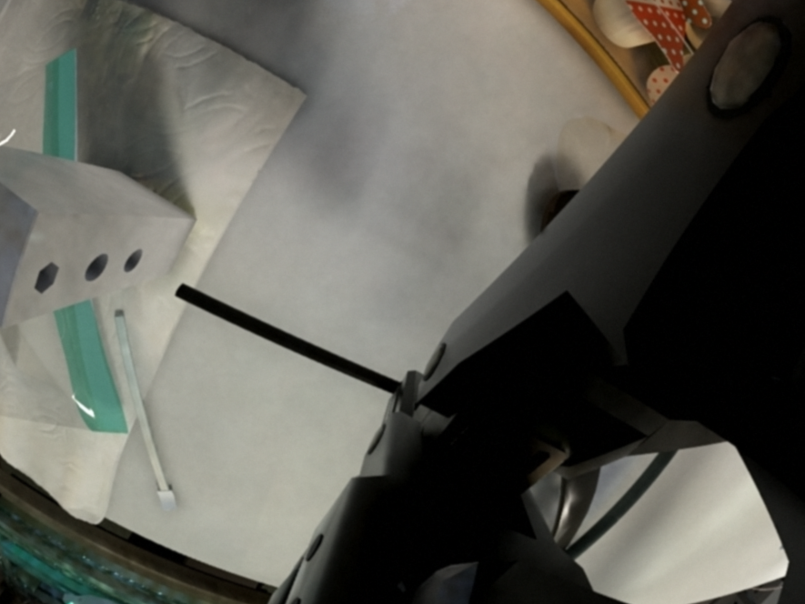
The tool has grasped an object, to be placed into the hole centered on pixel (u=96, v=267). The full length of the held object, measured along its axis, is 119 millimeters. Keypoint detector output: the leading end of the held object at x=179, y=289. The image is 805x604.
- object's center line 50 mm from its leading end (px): x=359, y=372
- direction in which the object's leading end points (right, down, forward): [-0.89, -0.42, -0.15]
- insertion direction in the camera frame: [-0.85, -0.51, -0.12]
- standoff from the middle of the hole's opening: 22 mm
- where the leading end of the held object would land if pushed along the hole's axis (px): x=113, y=246
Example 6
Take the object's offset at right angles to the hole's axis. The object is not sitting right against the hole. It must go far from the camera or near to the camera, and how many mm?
Near to the camera, by 2 mm.
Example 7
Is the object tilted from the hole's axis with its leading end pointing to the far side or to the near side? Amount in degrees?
near side, 1°
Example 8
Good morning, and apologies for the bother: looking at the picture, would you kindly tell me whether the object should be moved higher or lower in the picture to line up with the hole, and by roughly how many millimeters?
Lower, by 7 mm
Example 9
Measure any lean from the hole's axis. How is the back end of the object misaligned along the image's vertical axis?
Tilted up
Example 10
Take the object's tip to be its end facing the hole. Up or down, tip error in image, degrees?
Down 6°
